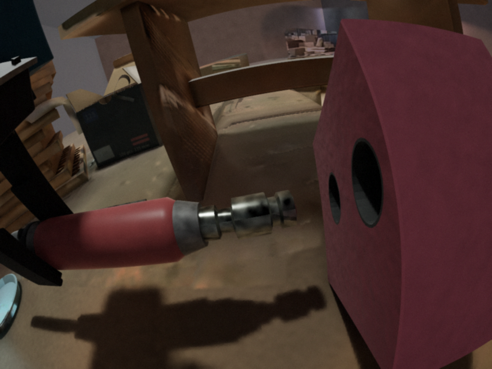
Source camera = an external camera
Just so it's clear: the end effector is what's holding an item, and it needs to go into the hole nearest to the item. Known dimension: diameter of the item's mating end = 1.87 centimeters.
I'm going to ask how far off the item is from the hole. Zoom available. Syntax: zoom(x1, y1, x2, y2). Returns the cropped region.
zoom(120, 60, 400, 340)
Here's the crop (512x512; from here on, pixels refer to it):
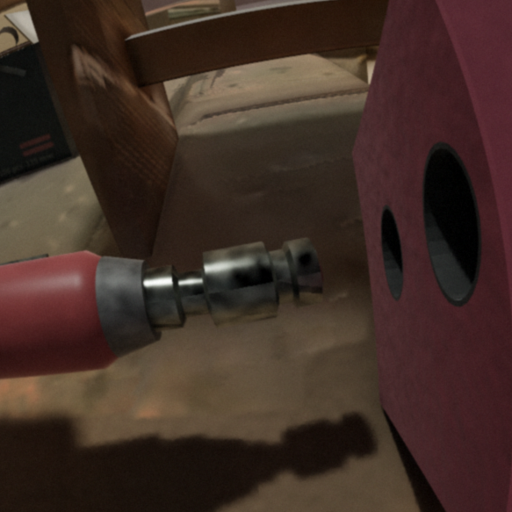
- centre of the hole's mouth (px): (391, 252)
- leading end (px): (316, 269)
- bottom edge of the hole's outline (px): (395, 297)
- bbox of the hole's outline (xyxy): [381, 208, 402, 297]
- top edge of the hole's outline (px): (385, 208)
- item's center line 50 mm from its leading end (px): (96, 309)
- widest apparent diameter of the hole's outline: 89 px
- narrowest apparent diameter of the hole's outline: 18 px
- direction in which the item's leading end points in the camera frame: [0.98, -0.18, 0.03]
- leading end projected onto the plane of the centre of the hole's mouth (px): (392, 260)
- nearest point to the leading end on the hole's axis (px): (316, 262)
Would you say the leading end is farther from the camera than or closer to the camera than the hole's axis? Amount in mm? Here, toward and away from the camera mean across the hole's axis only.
closer, 0.1 mm
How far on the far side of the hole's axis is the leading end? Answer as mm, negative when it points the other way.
-0.1
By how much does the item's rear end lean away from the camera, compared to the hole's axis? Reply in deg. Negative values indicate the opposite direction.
-12
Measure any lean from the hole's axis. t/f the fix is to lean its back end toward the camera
false
